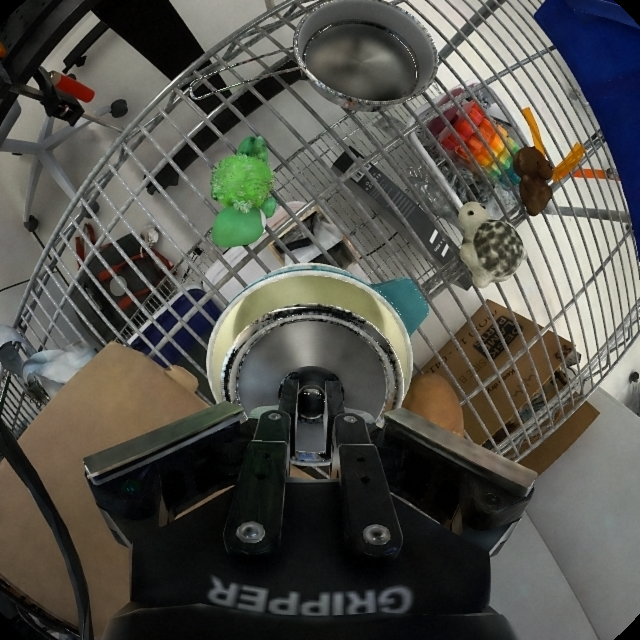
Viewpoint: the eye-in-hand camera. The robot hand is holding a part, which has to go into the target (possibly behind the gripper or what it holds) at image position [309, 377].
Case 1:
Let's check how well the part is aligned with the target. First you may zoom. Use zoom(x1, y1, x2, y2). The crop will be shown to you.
zoom(170, 190, 540, 560)
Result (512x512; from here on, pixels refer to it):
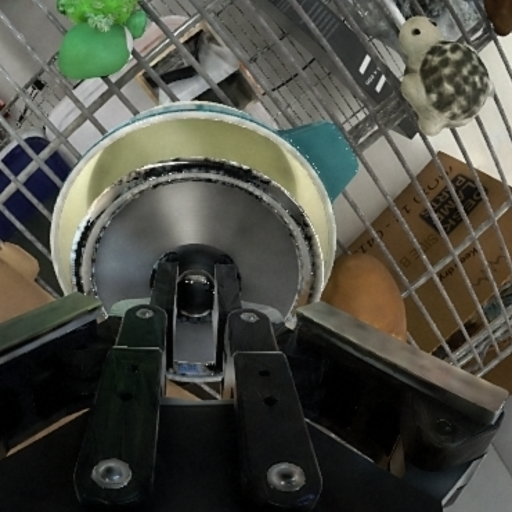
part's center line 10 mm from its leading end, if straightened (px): x=196, y=295
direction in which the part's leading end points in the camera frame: [0.00, -0.24, 0.97]
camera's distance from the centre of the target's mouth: 17.7 cm
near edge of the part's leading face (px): x=192, y=173
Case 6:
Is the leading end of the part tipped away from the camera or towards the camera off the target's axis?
away
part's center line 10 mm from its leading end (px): x=195, y=293
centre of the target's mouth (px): x=193, y=260
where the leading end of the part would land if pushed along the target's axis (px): x=195, y=260
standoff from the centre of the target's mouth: 16.2 mm
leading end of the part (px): x=196, y=280
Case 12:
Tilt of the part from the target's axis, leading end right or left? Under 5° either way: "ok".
ok
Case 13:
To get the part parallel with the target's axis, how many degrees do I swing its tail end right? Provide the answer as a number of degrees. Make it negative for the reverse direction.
2.7
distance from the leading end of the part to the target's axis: 0.7 mm
